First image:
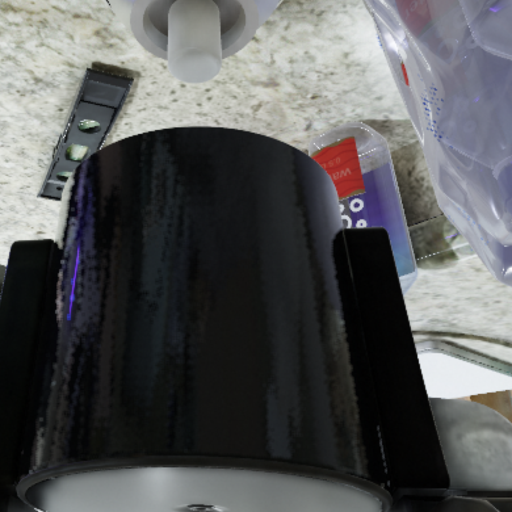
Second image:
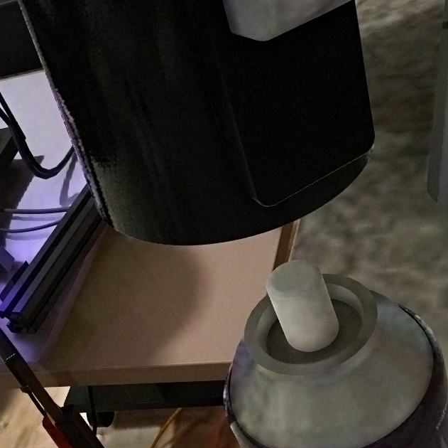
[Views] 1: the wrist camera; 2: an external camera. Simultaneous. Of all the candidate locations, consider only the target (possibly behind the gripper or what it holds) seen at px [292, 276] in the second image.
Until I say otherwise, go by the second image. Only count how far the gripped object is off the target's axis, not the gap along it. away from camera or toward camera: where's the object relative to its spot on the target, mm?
toward camera, 1.2 mm
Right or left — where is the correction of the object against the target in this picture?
Right
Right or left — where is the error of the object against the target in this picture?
Left
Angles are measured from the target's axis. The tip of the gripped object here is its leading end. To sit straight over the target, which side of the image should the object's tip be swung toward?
Right
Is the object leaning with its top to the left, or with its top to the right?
Top to the right
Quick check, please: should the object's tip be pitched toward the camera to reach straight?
No
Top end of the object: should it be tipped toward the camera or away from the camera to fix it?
toward
